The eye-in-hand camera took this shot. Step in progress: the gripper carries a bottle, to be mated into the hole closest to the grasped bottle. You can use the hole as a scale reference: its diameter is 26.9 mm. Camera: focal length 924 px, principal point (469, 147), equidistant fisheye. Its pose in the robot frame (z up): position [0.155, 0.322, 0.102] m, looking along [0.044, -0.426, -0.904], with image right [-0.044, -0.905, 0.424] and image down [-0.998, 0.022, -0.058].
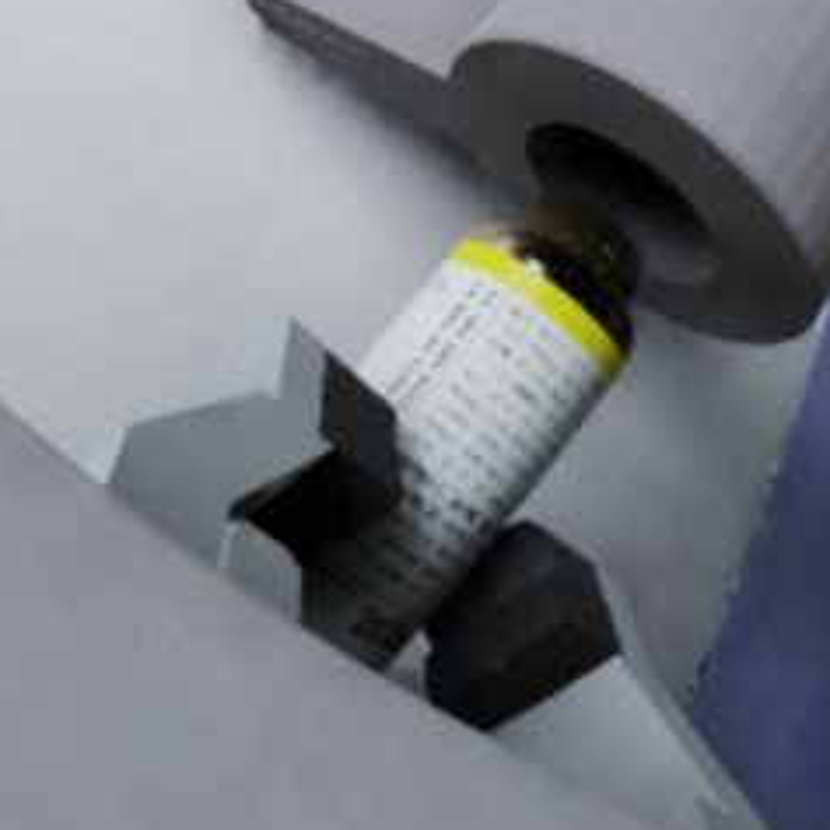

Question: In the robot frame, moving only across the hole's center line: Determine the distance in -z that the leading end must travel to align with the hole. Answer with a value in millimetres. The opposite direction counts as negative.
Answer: -4.7
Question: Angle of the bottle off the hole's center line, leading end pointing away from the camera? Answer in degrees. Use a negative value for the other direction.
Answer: -1
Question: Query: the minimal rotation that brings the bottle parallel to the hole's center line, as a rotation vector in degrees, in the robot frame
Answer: [0, 0, -1]
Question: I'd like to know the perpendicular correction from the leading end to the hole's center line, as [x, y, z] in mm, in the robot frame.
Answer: [1.6, 1.5, 4.7]
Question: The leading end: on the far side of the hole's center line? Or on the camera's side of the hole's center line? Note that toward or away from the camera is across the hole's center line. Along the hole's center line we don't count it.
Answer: far side
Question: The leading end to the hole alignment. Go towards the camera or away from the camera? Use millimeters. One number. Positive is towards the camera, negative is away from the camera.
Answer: 5.1
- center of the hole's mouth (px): (619, 207)
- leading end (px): (594, 238)
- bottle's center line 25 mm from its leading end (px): (463, 405)
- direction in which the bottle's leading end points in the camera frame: [0.62, -0.72, 0.33]
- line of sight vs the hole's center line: 67°
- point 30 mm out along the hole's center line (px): (454, 414)
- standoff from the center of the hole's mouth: 3.0 mm
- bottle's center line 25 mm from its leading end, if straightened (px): (462, 403)
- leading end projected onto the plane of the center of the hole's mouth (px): (608, 219)
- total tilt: 1°
